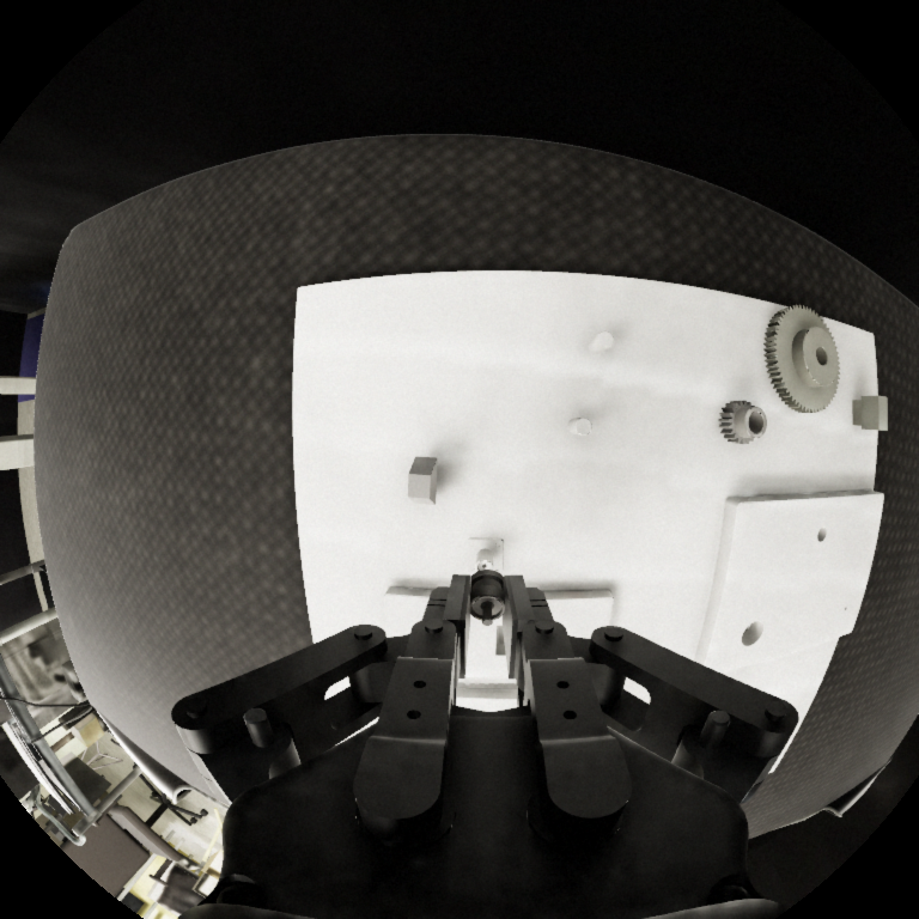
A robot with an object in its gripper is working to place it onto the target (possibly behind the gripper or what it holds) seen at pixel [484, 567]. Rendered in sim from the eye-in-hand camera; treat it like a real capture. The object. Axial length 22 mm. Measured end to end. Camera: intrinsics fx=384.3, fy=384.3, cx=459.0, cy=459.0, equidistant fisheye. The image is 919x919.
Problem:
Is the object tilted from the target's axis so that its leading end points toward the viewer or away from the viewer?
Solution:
Toward

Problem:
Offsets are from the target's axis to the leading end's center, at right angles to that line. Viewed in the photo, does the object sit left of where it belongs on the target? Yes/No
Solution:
No

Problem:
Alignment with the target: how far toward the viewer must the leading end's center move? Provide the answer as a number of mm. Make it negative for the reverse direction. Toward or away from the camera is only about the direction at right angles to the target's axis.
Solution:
-2.9

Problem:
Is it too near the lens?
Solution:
Yes
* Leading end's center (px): x=486, y=583
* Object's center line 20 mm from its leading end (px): x=487, y=618
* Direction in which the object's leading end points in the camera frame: [0.05, -0.36, 0.93]
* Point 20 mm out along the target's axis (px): x=482, y=585
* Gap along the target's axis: 23.7 mm
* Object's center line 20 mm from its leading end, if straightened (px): x=485, y=606
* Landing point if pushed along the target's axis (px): x=488, y=562
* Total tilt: 16°
